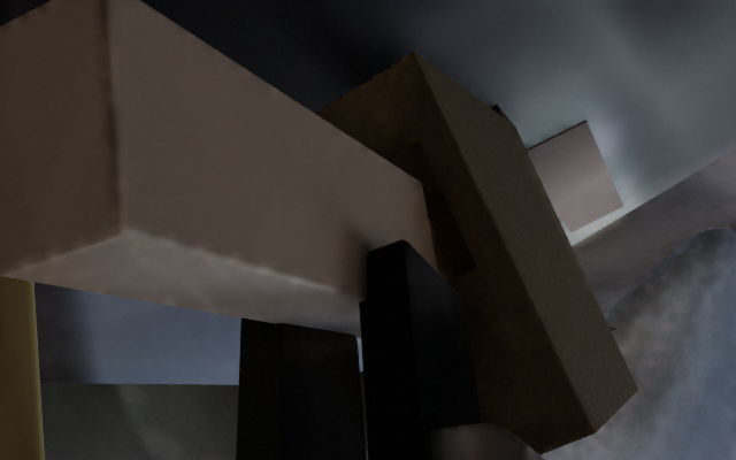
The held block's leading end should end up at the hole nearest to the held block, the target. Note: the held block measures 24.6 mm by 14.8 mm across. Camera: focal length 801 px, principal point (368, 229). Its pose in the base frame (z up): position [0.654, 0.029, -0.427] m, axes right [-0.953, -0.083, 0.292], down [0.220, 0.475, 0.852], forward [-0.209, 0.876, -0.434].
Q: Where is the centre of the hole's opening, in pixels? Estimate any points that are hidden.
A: (409, 222)
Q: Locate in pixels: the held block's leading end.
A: (395, 260)
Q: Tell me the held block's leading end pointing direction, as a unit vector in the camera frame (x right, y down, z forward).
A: [0.44, 0.20, 0.88]
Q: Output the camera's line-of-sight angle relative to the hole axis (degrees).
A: 22 deg
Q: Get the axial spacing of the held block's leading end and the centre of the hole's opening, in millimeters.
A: 6.5 mm
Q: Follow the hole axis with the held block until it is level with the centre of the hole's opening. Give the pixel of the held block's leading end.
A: (409, 262)
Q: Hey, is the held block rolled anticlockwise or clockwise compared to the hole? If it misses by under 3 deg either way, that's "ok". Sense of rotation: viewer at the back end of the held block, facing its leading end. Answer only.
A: clockwise
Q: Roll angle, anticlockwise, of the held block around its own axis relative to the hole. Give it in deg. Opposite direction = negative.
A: -12
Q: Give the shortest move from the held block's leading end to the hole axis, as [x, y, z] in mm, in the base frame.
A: [-1.7, -2.9, -6.2]
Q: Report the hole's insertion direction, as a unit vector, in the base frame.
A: [-0.57, 0.79, -0.21]
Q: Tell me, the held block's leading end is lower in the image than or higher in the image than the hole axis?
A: lower
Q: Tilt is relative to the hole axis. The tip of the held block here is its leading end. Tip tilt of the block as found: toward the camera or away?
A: As found, the tip is tilted 3° toward the camera.
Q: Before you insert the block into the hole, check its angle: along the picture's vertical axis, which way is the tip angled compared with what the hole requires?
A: Down
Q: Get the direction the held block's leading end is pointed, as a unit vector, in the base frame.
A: [-0.56, 0.82, -0.08]
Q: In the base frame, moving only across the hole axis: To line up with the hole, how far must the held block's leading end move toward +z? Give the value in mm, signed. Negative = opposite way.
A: -6.2
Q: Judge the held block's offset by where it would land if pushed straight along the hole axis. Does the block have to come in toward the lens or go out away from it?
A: out
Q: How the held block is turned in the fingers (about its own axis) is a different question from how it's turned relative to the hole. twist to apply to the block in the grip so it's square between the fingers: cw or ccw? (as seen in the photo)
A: ccw
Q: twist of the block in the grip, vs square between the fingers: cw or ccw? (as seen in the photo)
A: cw
